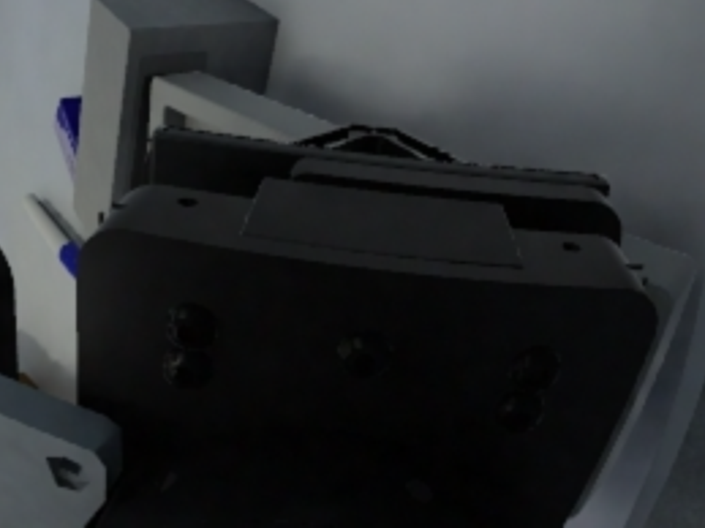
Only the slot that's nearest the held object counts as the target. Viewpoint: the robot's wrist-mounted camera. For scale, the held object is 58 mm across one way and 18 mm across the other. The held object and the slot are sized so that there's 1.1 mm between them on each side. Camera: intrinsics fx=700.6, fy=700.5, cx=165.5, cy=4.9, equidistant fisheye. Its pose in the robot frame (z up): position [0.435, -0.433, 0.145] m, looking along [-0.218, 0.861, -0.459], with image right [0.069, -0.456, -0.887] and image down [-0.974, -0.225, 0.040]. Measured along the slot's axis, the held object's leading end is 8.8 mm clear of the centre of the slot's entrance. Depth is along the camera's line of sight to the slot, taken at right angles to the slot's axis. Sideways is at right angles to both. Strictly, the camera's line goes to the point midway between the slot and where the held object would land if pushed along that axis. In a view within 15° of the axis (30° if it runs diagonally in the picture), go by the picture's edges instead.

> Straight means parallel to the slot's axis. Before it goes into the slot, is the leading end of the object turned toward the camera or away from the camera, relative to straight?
away
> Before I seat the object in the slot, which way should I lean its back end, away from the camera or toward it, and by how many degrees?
Away from the camera, by 3.6 degrees.
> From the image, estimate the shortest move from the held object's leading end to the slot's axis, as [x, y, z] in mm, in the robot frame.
[-3.8, 0.5, -1.8]
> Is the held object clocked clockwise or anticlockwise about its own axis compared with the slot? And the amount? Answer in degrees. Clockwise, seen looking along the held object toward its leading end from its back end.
1.3° clockwise
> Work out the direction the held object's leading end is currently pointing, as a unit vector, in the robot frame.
[-0.05, 0.99, 0.12]
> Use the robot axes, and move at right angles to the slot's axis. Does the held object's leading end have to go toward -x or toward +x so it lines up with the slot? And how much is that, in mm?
4 mm -x
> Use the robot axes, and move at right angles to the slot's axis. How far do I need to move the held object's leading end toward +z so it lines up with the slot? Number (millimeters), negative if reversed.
-2
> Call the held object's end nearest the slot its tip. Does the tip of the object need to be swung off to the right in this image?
Yes.
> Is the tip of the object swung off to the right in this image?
No.
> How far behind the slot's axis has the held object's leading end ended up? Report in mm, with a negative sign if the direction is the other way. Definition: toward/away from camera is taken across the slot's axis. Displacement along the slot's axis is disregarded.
-4
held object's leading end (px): [169, 156]
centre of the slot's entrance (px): [160, 151]
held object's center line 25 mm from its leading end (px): [215, 183]
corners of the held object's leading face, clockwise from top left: [150, 76], [196, 70], [185, 226], [142, 238]
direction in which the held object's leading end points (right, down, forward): [-0.56, -0.17, 0.81]
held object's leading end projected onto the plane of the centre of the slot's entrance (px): [157, 142]
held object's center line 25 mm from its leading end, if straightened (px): [205, 198]
